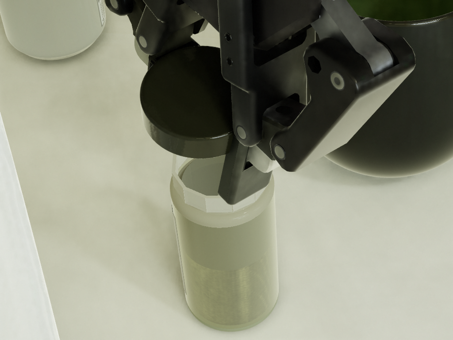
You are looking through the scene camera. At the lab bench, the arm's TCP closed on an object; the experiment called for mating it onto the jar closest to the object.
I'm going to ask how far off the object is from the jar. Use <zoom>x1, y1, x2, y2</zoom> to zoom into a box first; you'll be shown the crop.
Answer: <zoom>100, 10, 340, 250</zoom>
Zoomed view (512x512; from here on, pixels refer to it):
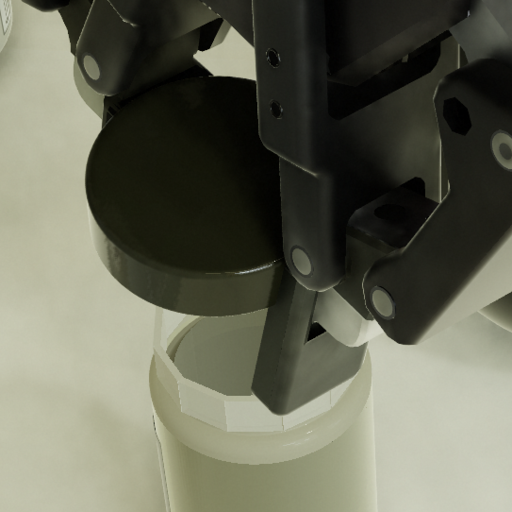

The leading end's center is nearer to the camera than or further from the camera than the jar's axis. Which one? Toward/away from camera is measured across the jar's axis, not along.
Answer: Nearer

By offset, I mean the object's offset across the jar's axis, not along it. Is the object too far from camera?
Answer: No

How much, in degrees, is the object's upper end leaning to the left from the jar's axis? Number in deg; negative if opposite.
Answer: -2

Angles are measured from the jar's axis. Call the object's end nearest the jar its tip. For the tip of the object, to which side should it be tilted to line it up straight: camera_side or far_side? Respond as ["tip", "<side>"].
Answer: ["tip", "camera_side"]

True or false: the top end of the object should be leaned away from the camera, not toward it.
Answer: True
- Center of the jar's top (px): (255, 323)
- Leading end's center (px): (216, 214)
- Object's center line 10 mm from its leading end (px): (215, 177)
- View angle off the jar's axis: 43°
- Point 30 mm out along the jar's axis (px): (244, 208)
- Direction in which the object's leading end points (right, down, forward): [0.01, 0.58, 0.81]
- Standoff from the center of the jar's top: 32.4 mm
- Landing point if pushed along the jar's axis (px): (230, 339)
